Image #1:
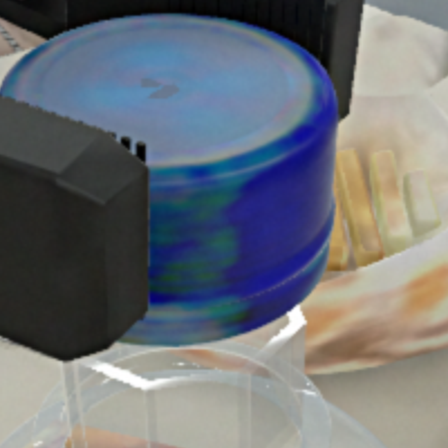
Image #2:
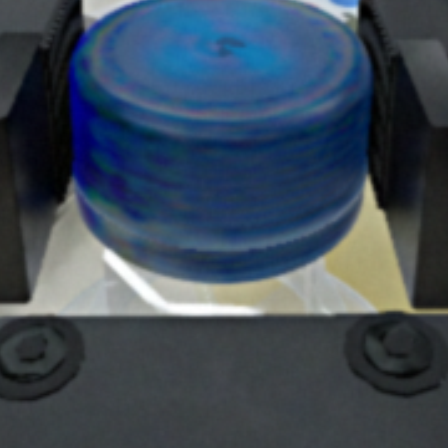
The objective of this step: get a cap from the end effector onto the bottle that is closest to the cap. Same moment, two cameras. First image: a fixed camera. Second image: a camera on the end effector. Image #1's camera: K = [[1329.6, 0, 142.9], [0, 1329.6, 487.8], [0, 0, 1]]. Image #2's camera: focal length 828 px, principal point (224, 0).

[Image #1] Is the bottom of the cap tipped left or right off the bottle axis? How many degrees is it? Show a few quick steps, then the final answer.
Bottom at (166, 247)
10 mm back along its center line: (165, 157)
If it were straight, that would be at (162, 154)
The difference has a component of 3.7 px right
At about 10.86 px/mm, that's 3.7 / 10.86 = 0.3 mm
Its tail end leans asin(0.3 / 10) = 2° that way, so its bottom points left
Final answer: Left, 2 deg

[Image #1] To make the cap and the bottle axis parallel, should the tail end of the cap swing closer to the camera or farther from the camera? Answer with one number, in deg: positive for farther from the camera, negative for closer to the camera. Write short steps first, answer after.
If it were straight, the cap would be seen about 58° from end-on
It's seen about 55° from end-on
Its tail end leans 58 - 55 = 3° closer to the camera, so its bottom points farther from the camera
Final answer: +3

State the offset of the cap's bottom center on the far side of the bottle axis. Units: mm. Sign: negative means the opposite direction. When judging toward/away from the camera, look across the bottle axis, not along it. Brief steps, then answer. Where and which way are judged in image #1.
Image #1: bottom at (166, 247), bottle at (175, 310)
Image #2: bottom at (219, 182), bottle at (216, 230)
Let g be the gap along the axis, d the offset away from image #1's camera, and s the offset to the right in image #1
s ≈ -0.6 mm
In image #1 it looks 6.1 mm out along the axis: 0.82 g + 0.57 d = 6.1
In image #2 it looks 5.1 mm out along the axis: 0.72 g - 0.37 d + 0.58 s = 5.1
Solving: g = 7.5 mm, d = -0.1 mm
Final answer: -0.1
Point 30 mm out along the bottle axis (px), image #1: (162, 22)
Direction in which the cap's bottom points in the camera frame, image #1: [0.02, 0.70, 0.71]
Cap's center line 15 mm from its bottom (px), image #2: (221, 63)
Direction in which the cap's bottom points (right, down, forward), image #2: [-0.02, 0.91, 0.42]
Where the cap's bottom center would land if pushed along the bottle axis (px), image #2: (219, 233)
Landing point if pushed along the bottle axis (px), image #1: (169, 311)
